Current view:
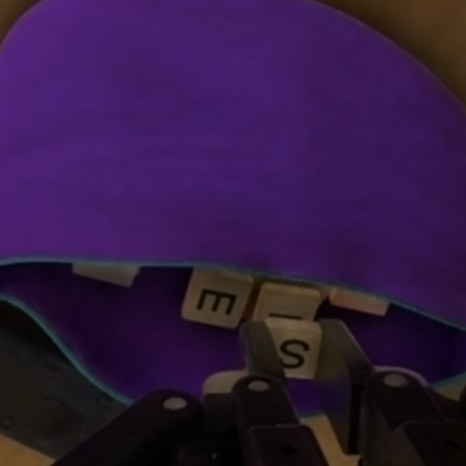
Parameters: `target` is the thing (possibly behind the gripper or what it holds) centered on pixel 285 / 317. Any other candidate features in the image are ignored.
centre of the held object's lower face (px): x=290, y=343
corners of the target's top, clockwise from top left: x=264, y=289, x=322, y=297, x=305, y=343, x=250, y=336
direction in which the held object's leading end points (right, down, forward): [-0.04, -0.63, 0.78]
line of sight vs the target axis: 38°
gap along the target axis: 19.1 mm
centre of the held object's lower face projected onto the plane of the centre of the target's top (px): x=280, y=304

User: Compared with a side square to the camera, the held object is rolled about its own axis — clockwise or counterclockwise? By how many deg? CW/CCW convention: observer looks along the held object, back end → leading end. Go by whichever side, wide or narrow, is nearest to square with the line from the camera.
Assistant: clockwise, 25°

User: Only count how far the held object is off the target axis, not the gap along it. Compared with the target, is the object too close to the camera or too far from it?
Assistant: Too close

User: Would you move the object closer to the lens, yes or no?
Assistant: No
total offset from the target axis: 5.5 mm
